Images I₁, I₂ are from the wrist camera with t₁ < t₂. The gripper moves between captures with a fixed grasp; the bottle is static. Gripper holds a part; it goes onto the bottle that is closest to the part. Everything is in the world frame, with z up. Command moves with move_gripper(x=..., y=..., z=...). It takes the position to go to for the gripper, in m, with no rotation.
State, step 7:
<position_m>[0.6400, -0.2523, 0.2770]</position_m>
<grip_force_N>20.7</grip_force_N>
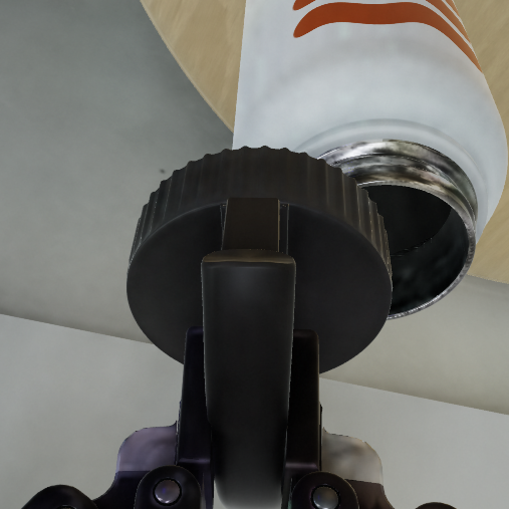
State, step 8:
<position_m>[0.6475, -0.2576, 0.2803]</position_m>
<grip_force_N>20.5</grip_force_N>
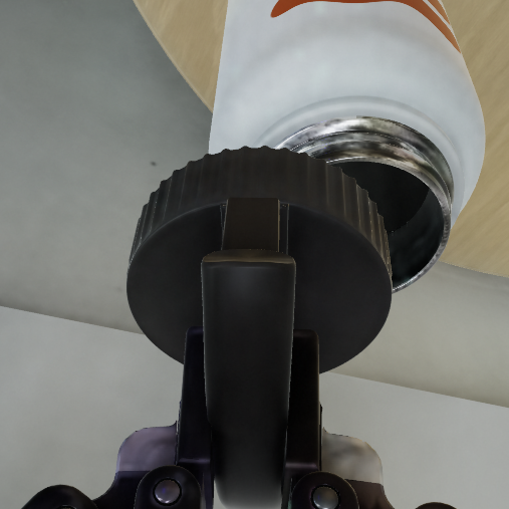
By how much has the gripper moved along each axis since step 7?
[0.0075, -0.0053, 0.0033]

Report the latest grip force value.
20.5 N

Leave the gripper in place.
move_gripper(x=0.6475, y=-0.2576, z=0.2803)
